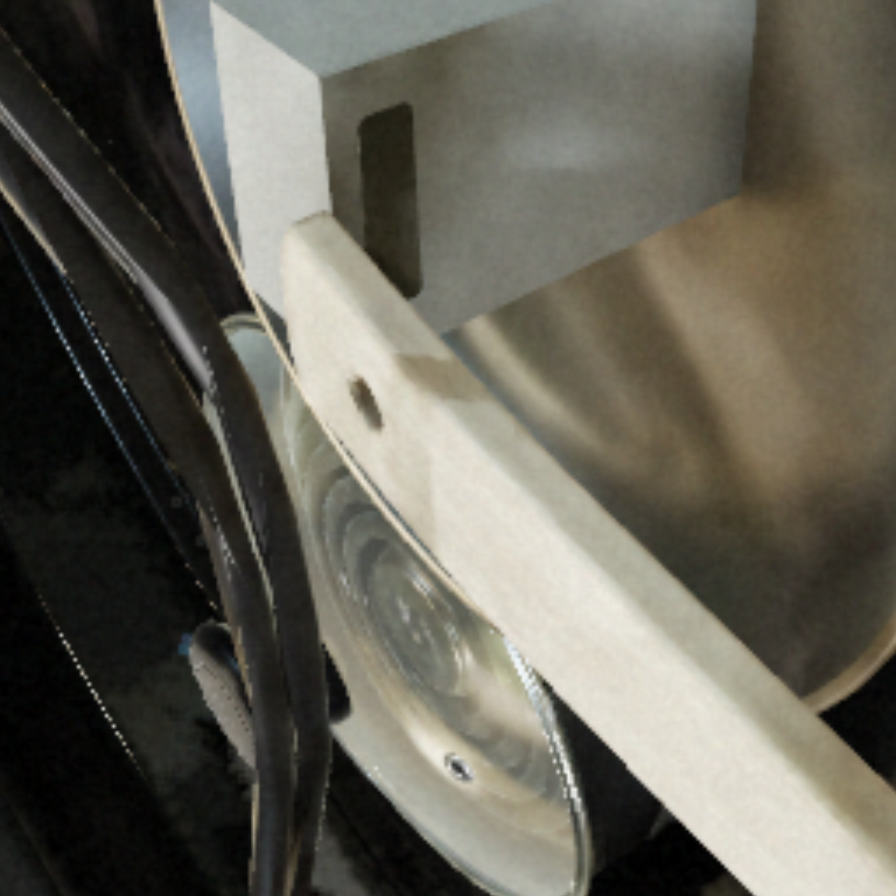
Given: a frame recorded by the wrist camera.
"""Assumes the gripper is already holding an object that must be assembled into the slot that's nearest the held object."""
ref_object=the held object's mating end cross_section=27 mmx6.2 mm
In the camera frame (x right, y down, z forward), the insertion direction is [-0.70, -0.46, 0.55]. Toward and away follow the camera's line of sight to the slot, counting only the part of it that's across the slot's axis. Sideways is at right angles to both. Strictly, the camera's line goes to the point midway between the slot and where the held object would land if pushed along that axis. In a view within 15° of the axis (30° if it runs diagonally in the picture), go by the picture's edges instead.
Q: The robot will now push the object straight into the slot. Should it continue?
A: No. Tilt the object's rear end 6° up in the image, pivoting on its leading end. Shift the object 1.44 cm up in the image and 0.45 cm away from the camera. Then slide it straight in.
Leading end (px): [301, 289]
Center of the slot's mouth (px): [390, 211]
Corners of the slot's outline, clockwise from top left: [355, 120], [411, 99], [423, 293], [372, 316]
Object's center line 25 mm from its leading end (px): [406, 412]
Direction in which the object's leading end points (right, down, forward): [-0.65, -0.54, 0.53]
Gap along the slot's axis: 0.12 cm
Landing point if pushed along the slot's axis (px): [296, 284]
